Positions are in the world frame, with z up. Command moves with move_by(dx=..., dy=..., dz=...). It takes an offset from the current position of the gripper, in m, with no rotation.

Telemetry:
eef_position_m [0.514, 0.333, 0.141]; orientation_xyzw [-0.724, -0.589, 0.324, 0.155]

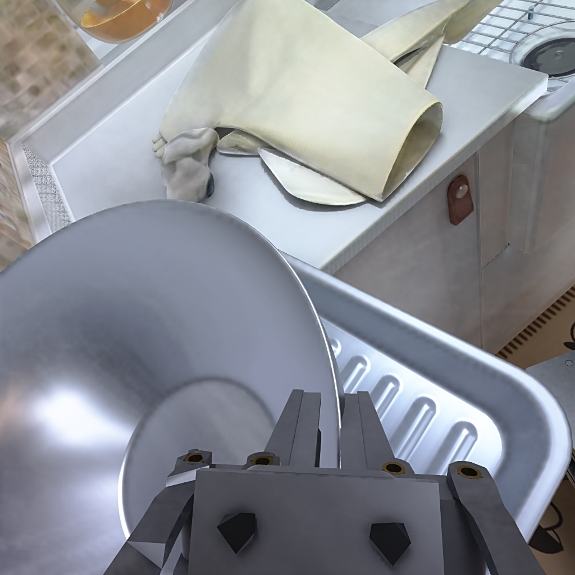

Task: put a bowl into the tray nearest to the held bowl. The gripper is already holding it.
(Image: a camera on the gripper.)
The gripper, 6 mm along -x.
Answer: move_by(dx=-0.006, dy=0.000, dz=0.000)
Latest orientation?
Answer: [-0.724, -0.589, 0.324, 0.155]
